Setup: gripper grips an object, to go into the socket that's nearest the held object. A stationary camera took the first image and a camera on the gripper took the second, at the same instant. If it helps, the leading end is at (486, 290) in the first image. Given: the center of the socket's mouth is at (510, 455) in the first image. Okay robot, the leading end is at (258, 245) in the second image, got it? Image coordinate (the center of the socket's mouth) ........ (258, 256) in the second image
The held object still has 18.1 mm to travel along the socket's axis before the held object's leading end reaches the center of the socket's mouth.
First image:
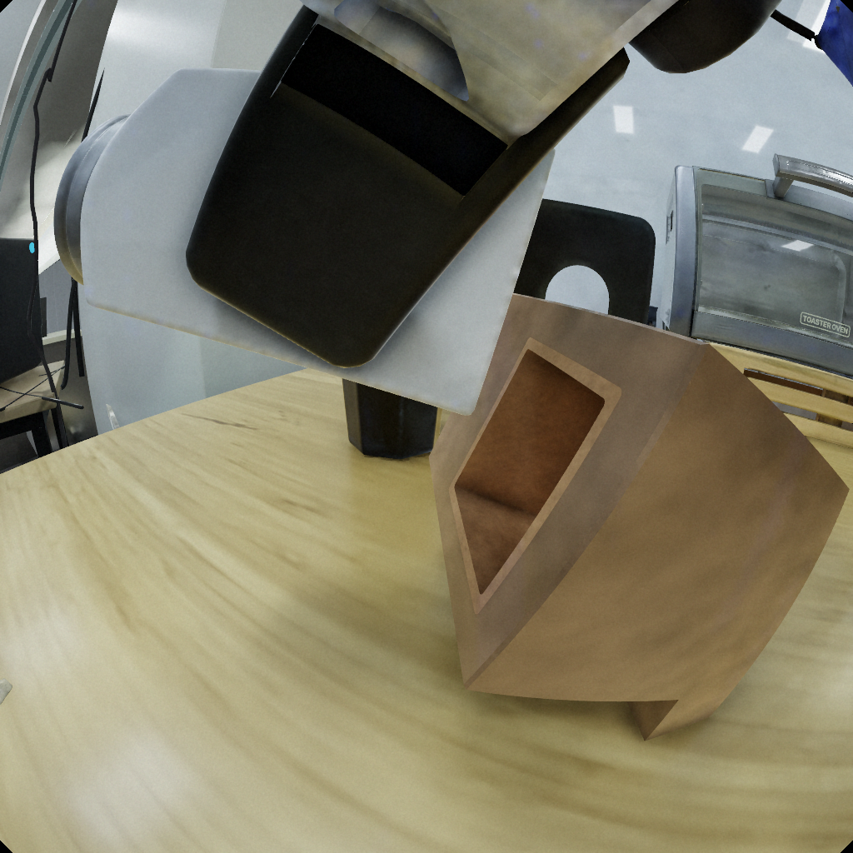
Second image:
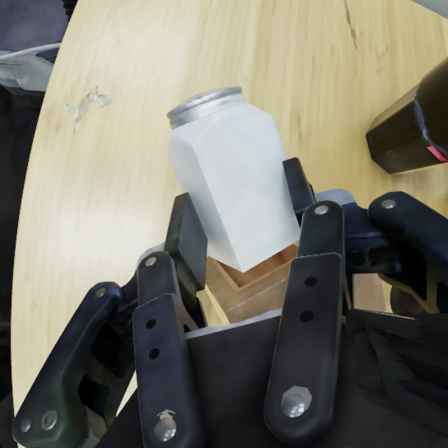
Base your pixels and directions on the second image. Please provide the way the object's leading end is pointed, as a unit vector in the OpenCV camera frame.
[0.33, 0.87, 0.36]

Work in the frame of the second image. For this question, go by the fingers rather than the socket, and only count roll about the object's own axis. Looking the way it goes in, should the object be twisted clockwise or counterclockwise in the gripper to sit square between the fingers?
It should be twisted clockwise in the gripper.

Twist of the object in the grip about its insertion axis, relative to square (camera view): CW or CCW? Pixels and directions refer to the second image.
CCW

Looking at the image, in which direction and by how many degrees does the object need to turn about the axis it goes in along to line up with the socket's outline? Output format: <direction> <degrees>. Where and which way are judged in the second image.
clockwise 9

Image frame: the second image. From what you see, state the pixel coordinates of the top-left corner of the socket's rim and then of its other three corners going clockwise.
(216, 260), (273, 230), (305, 252), (239, 288)

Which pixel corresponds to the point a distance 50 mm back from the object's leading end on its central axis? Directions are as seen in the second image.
(216, 134)

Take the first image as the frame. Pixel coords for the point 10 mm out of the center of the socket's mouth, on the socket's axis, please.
(460, 435)

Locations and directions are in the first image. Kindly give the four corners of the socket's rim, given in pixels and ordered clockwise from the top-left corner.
(527, 348), (606, 400), (480, 596), (453, 486)

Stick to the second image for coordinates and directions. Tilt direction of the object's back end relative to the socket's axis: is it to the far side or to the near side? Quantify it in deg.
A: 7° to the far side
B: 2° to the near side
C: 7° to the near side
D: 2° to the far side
A

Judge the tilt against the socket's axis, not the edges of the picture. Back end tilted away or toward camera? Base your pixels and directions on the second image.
away

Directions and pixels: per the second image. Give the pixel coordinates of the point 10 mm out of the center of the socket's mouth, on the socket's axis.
(251, 240)

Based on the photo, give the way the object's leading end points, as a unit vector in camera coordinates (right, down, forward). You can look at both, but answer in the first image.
[0.95, 0.29, 0.14]

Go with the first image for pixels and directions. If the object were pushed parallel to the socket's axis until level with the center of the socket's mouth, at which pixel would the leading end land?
(584, 343)

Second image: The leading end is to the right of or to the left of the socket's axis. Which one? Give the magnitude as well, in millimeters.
Right, 1.8 mm

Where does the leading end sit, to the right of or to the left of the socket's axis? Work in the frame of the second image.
Right

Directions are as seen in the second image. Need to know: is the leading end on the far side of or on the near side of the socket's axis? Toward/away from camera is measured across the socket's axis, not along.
Near side

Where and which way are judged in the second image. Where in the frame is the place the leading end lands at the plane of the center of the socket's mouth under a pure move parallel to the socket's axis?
(270, 278)

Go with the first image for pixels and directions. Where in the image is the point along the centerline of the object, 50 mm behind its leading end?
(183, 209)

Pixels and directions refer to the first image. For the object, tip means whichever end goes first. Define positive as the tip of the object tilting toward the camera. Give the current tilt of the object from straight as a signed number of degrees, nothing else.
3

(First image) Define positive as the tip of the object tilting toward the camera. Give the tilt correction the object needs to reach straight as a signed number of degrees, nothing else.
-3
